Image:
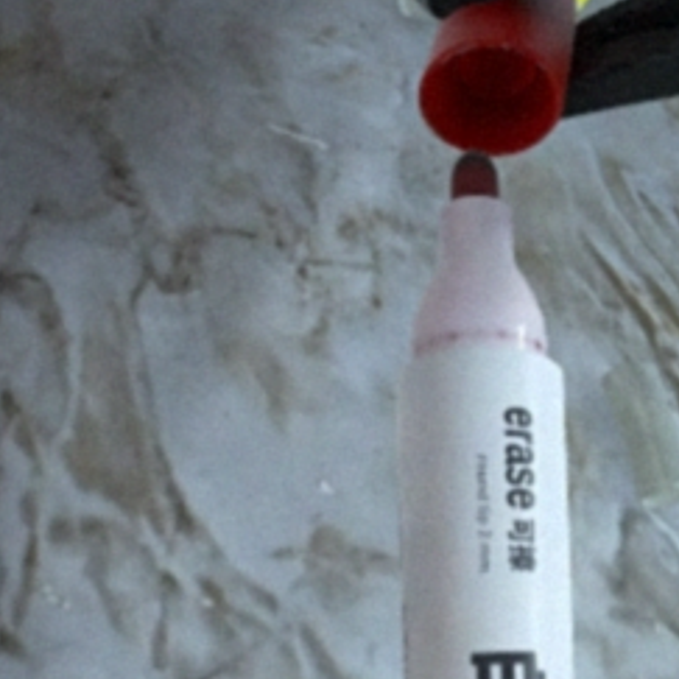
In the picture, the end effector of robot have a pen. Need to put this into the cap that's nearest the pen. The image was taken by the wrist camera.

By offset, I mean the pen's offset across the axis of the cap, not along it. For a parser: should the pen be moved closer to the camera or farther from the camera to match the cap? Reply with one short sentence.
It should be moved closer to the camera.

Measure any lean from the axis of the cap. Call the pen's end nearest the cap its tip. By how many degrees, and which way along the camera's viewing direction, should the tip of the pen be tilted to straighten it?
27° away from the camera

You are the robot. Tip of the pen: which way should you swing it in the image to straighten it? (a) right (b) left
a

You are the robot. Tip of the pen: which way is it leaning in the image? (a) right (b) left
b

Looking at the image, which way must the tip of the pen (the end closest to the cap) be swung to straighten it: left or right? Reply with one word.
right
